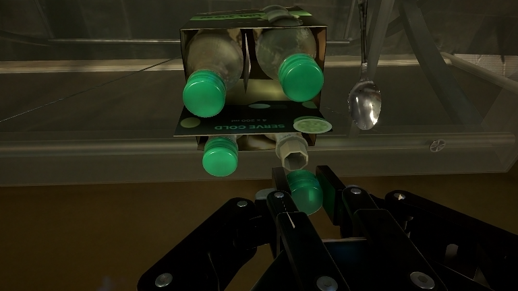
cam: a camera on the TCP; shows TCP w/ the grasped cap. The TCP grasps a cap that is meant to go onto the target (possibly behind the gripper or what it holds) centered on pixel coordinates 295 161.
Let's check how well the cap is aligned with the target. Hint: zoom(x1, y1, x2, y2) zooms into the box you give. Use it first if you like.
zoom(250, 130, 350, 230)
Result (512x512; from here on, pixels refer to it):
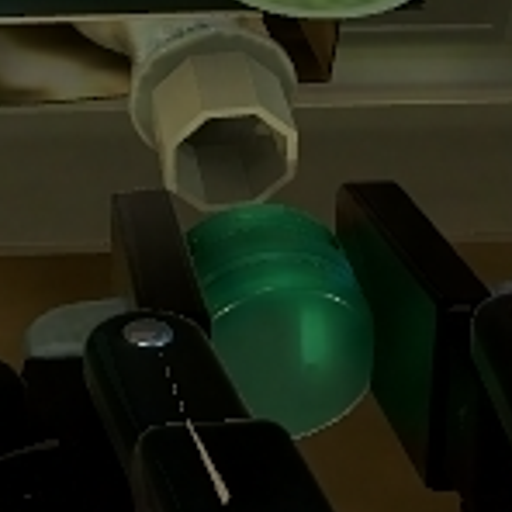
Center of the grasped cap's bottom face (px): (250, 281)
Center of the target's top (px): (230, 161)
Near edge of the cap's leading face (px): (229, 205)
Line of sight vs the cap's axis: 39 degrees
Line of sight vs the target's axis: 41 degrees
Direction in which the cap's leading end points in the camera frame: [-0.05, -0.47, 0.88]
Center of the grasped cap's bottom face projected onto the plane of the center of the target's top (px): (221, 173)

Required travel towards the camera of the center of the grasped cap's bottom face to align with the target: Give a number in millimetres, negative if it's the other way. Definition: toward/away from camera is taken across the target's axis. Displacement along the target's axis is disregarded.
2

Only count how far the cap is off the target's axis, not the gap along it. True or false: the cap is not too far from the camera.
False

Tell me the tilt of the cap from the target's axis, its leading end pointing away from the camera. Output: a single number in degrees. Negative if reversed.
7

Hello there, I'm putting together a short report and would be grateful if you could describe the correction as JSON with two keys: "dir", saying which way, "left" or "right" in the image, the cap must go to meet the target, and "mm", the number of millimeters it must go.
{"dir": "right", "mm": 2}

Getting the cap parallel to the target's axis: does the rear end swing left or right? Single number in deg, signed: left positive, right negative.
2
